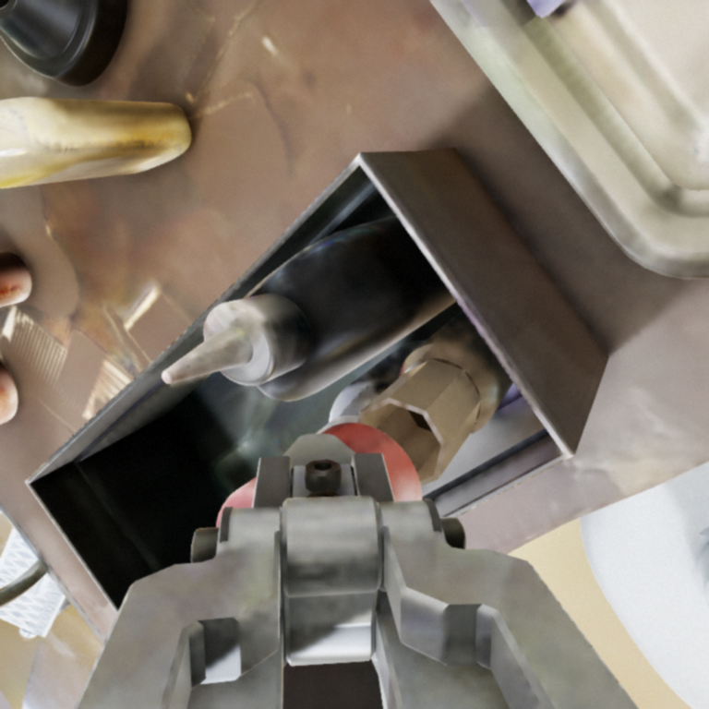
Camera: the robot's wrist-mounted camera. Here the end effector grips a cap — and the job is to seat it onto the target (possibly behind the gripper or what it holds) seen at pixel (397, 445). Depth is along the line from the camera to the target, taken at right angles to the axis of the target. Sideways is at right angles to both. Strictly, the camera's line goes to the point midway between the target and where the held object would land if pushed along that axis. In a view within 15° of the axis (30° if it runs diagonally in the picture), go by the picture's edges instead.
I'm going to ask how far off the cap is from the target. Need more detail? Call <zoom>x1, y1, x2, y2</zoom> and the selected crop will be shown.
<zoom>240, 310, 500, 570</zoom>
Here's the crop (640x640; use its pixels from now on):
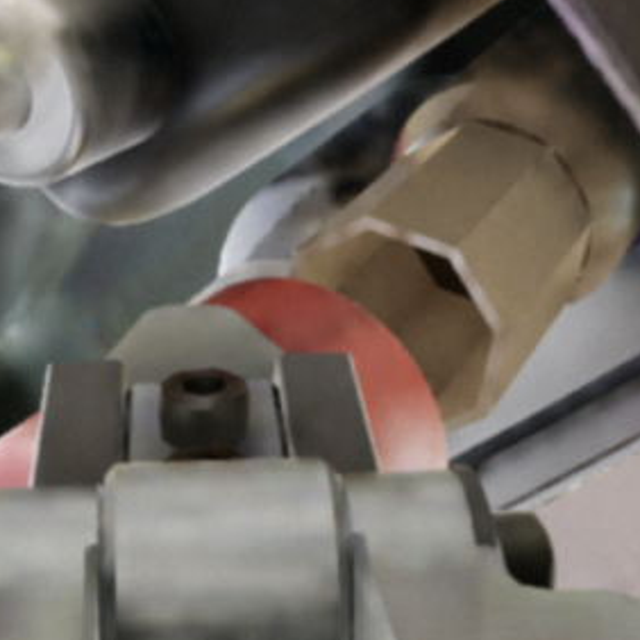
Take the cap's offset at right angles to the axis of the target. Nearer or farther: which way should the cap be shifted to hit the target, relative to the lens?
Nearer
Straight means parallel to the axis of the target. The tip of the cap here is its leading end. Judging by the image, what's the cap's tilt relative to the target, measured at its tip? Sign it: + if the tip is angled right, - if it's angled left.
5°
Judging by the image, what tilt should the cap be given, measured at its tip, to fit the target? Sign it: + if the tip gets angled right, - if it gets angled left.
-5°
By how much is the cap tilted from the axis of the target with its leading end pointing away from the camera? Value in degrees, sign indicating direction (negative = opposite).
0
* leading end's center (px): [303, 426]
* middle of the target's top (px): [388, 333]
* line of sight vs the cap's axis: 39°
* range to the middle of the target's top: 16.9 cm
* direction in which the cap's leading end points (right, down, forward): [0.50, -0.23, 0.84]
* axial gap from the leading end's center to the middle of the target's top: 1.66 cm
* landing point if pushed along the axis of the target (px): [368, 354]
